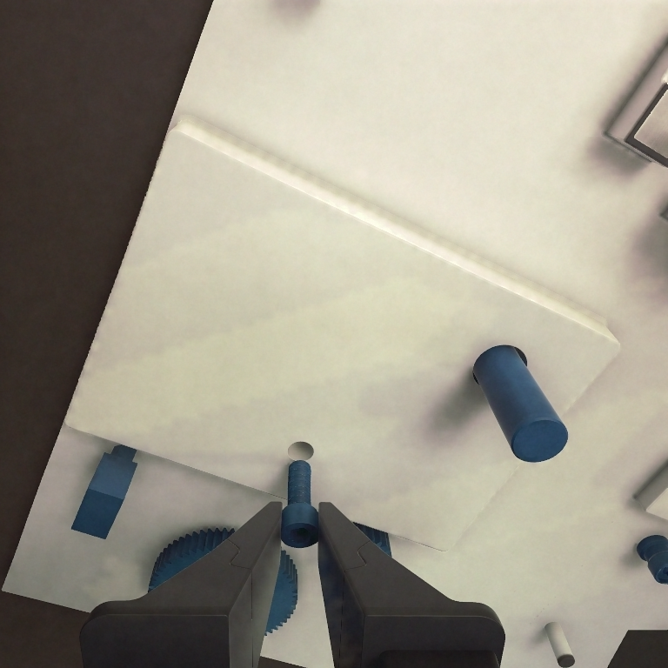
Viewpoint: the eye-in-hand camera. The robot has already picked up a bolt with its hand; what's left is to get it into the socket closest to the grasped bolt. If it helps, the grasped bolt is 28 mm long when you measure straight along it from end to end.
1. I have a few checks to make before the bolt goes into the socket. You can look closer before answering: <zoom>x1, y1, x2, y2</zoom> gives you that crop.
<zoom>230, 390, 370, 530</zoom>
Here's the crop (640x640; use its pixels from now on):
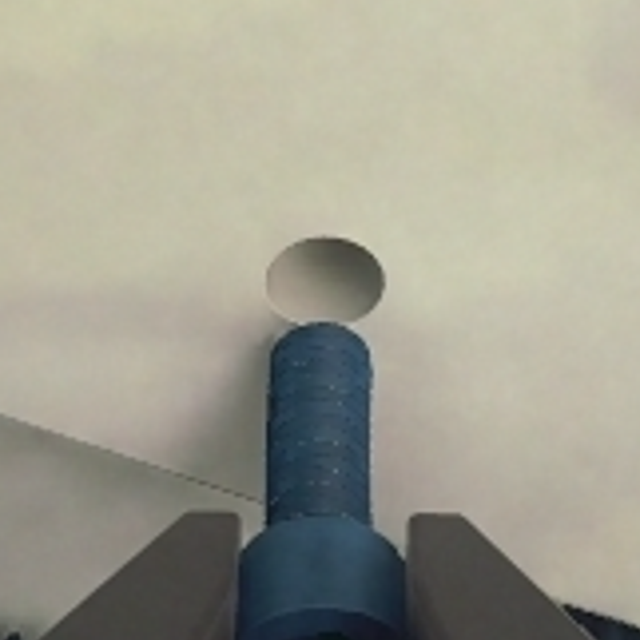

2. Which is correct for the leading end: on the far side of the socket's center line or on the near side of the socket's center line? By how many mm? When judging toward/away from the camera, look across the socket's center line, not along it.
far side, 5.5 mm

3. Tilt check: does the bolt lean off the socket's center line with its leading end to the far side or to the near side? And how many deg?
near side, 4 deg

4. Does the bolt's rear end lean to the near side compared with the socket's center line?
no

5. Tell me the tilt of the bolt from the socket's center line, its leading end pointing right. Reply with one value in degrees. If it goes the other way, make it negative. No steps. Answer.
0
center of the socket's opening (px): [324, 284]
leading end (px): [320, 358]
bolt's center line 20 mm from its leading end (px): [320, 573]
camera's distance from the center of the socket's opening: 20.5 cm
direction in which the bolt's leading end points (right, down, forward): [-0.05, -0.56, 0.83]
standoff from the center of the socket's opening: 2.1 mm
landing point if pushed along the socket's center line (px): [321, 339]
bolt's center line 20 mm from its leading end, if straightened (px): [319, 557]
